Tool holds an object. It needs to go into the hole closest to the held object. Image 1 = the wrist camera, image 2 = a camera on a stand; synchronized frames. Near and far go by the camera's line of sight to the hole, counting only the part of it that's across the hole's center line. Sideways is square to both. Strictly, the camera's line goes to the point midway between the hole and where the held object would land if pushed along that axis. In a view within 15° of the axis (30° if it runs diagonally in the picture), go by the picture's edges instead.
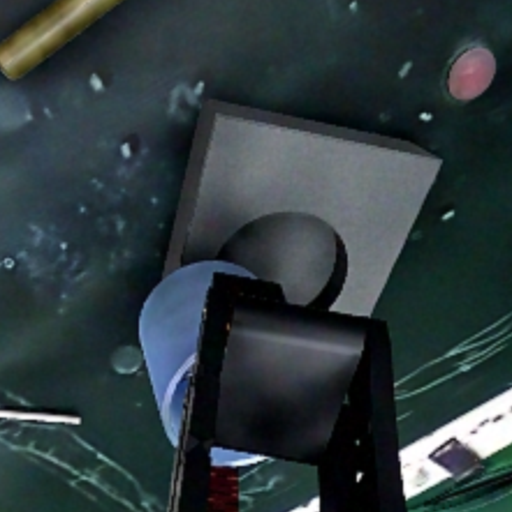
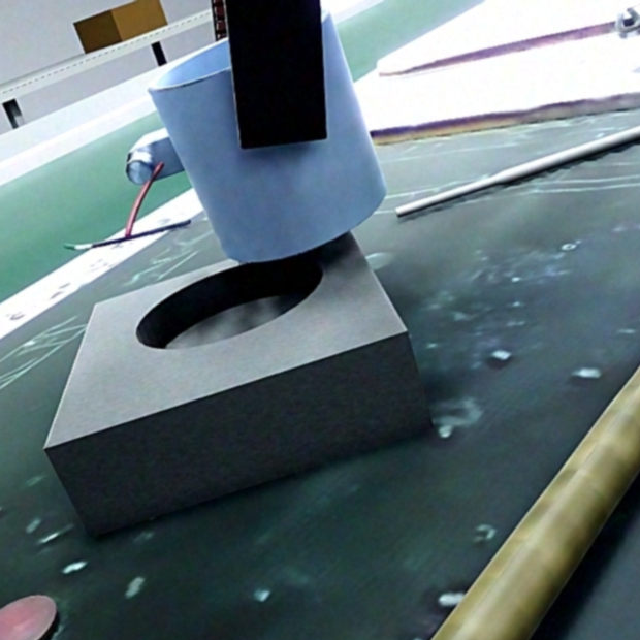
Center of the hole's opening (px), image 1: [278, 278]
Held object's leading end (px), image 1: [205, 322]
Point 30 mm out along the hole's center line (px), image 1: [300, 315]
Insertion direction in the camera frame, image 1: [-0.12, -0.55, 0.83]
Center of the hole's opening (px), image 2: [228, 299]
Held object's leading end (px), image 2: [303, 217]
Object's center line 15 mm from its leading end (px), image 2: [286, 174]
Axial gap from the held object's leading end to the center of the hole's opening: 11.7 mm
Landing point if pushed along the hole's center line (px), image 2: [313, 251]
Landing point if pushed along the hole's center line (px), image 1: [200, 308]

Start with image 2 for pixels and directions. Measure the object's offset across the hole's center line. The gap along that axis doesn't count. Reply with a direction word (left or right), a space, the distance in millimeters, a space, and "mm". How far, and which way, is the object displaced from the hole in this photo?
right 30.5 mm

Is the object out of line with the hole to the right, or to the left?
right

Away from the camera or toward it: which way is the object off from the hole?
away

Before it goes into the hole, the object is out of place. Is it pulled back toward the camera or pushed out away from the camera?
Pushed out

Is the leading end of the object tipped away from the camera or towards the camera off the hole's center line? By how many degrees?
4 degrees away

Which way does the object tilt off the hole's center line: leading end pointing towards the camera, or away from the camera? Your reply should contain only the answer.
Away

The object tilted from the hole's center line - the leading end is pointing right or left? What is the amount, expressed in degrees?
4 degrees right

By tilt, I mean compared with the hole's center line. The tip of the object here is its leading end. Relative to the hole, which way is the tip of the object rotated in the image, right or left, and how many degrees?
Right, 4 degrees
